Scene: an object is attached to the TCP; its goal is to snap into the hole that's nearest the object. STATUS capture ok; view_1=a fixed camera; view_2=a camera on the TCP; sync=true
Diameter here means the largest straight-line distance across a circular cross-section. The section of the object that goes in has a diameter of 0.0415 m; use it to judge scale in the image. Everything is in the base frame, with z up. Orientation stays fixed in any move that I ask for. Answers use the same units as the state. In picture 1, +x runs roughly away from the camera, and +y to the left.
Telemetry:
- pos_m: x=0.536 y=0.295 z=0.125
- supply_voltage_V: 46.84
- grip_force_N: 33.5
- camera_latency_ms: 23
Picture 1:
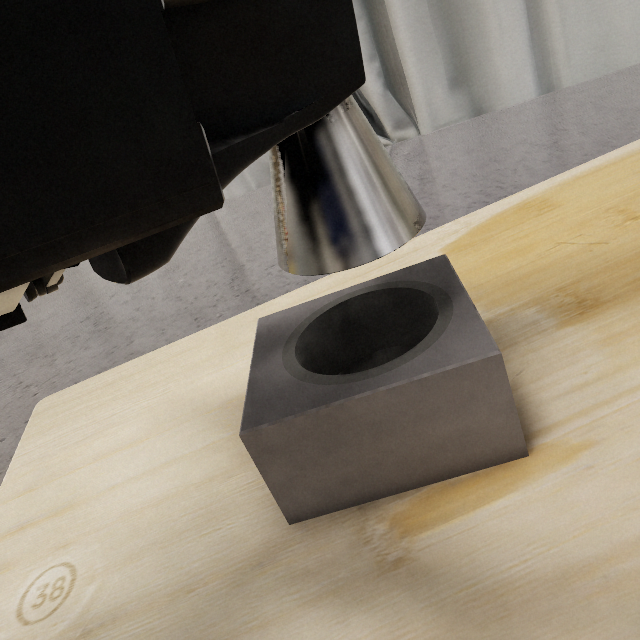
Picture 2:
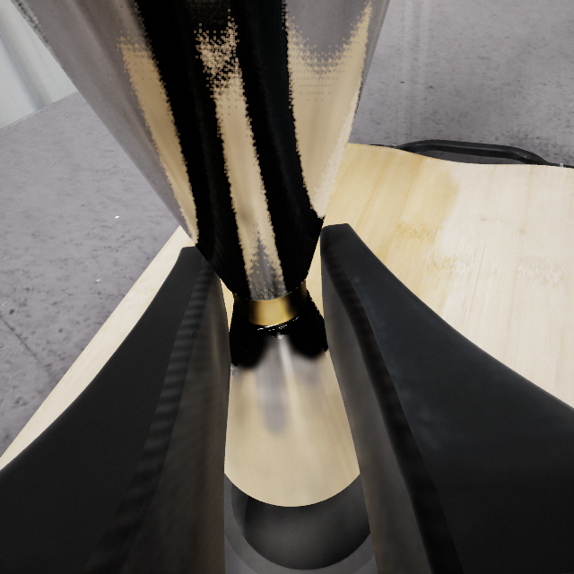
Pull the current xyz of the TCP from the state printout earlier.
x=0.536 y=0.295 z=0.125
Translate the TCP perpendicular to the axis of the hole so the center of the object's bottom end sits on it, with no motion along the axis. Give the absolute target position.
x=0.532 y=0.300 z=0.125
